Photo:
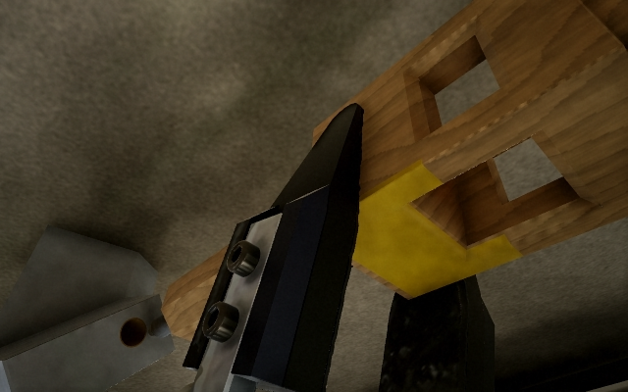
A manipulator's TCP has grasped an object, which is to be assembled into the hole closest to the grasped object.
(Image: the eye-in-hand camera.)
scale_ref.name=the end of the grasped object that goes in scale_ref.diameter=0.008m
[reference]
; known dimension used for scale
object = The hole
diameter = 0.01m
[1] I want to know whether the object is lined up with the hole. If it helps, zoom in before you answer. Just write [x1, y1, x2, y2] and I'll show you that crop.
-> [100, 282, 210, 392]
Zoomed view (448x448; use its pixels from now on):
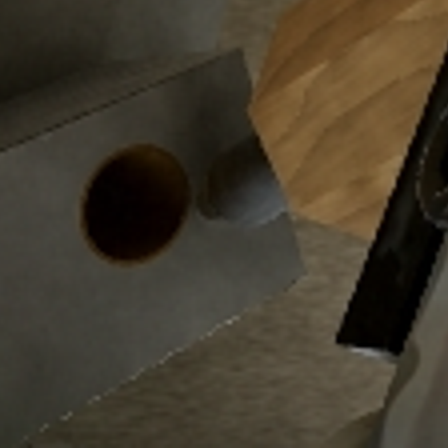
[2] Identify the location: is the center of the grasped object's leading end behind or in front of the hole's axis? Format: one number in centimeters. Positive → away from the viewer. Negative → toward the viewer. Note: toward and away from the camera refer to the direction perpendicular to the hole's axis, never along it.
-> +0.70
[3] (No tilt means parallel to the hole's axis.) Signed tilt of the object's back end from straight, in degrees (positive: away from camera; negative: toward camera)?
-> -7°
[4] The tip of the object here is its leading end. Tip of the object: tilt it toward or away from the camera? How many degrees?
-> Toward, 7°
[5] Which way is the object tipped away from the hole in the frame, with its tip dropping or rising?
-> dropping
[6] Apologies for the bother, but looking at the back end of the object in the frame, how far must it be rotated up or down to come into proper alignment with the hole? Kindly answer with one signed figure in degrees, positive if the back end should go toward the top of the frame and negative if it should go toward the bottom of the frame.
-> -14°
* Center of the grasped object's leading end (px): (216, 201)
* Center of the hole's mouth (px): (136, 204)
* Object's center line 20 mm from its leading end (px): (317, 142)
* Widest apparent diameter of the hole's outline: 115 px
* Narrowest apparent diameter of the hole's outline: 96 px
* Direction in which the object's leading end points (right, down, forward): [-0.69, 0.46, 0.56]
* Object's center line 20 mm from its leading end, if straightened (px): (338, 199)
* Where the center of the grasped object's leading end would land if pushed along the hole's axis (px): (203, 201)
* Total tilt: 16 deg
